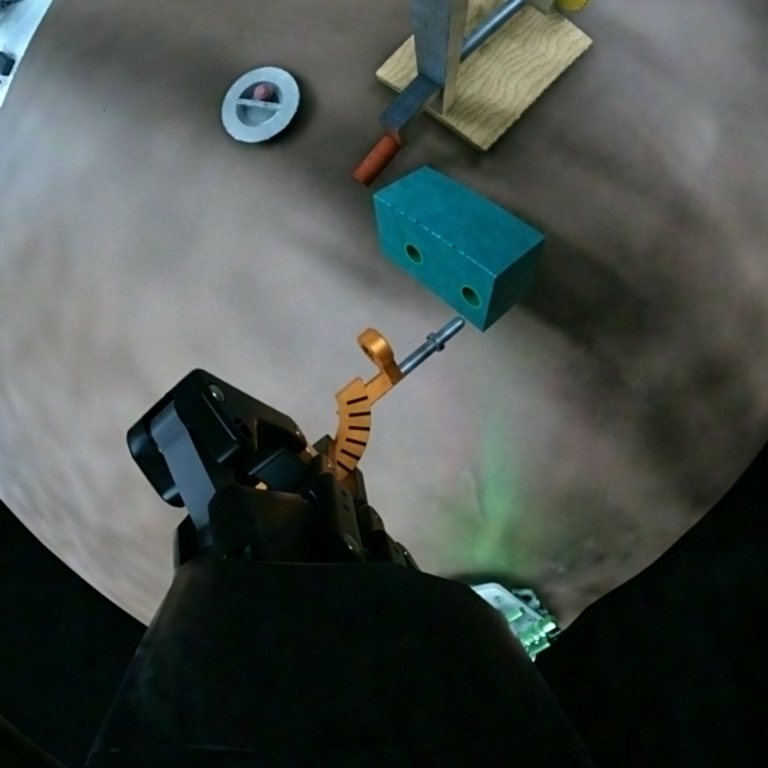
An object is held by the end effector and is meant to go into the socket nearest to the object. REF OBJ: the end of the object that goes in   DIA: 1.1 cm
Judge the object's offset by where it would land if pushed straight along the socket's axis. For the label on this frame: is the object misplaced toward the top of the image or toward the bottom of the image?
Bottom
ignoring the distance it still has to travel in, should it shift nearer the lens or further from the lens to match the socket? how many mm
further from the lens, 2.6 mm
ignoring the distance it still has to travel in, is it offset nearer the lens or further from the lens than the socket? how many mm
nearer the lens, 2.6 mm
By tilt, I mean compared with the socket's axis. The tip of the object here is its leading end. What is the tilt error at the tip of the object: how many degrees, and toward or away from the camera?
3° toward the camera
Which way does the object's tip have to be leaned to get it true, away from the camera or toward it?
Away
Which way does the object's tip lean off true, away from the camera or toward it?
Toward
